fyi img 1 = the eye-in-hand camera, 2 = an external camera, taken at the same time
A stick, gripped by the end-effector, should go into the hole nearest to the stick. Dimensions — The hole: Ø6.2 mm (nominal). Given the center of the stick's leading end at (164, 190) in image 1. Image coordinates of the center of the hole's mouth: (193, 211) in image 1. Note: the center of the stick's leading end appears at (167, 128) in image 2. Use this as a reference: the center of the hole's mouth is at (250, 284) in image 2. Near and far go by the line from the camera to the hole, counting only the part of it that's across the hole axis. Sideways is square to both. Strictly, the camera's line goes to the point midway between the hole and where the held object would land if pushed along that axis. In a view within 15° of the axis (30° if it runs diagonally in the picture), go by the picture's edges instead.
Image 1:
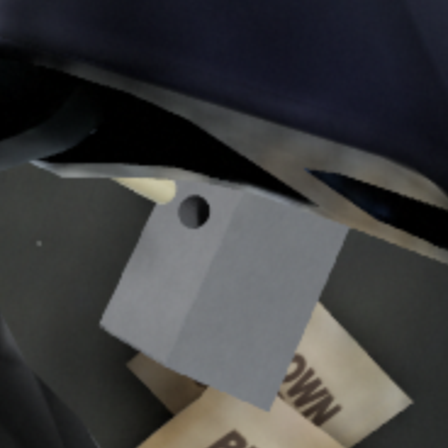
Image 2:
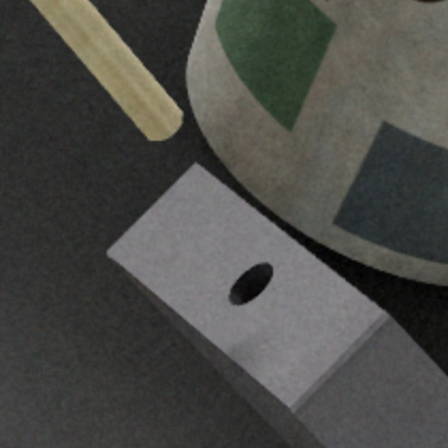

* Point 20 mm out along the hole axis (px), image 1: (143, 178)
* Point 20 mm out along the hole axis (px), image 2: (139, 166)
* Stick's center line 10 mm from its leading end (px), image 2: (115, 66)
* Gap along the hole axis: 21 mm
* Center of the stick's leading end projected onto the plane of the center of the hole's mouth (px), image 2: (284, 252)
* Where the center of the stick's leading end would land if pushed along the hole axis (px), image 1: (216, 225)
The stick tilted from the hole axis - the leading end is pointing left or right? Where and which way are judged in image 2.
Left
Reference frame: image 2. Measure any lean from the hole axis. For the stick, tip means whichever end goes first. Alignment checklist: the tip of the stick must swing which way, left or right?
right
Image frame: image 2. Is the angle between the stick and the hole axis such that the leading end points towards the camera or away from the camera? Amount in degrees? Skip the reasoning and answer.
3° away
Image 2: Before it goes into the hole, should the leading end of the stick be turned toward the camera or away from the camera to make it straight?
toward
